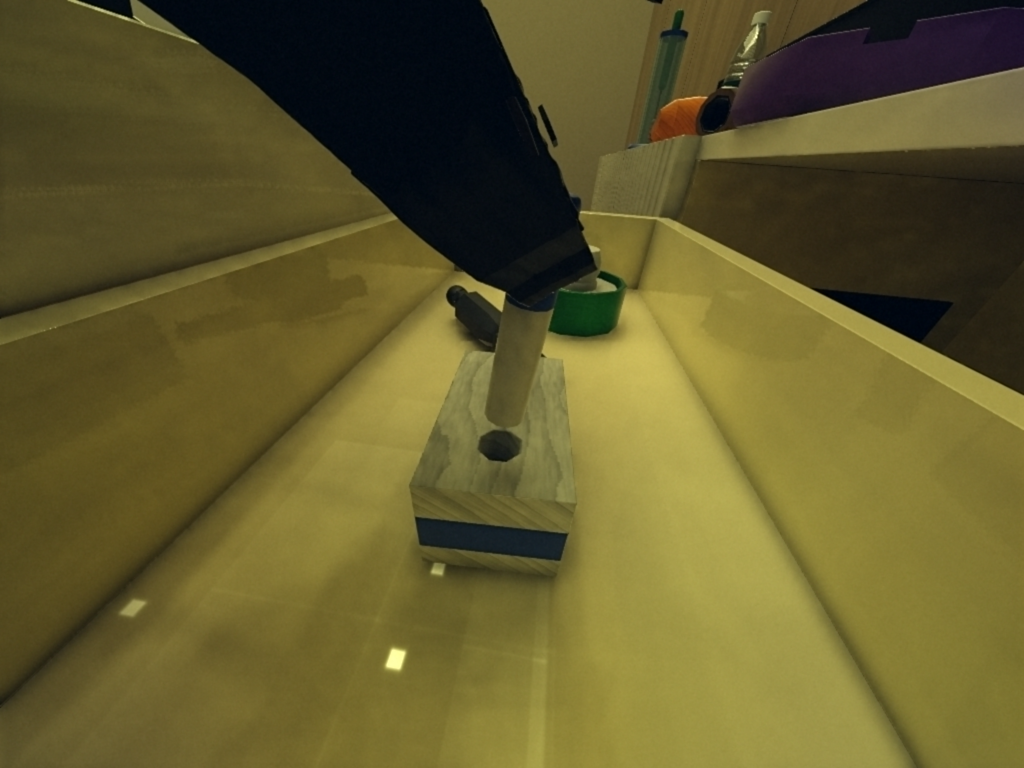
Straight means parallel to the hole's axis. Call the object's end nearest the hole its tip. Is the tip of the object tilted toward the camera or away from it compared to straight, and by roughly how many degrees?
Away from the camera, 2°

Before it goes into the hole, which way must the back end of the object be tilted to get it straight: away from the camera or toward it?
The back end must be tilted 2° away from the camera.

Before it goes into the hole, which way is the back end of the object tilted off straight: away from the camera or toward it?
The back end is tilted 2° toward the camera.

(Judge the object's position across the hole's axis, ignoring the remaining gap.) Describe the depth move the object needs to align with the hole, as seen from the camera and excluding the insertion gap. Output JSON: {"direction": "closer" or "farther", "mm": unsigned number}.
{"direction": "farther", "mm": 3}

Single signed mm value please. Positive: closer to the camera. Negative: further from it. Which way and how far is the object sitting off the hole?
3

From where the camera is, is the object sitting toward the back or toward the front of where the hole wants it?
front

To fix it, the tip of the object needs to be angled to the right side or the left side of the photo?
It needs to be angled to the right side.

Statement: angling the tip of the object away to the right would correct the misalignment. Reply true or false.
true
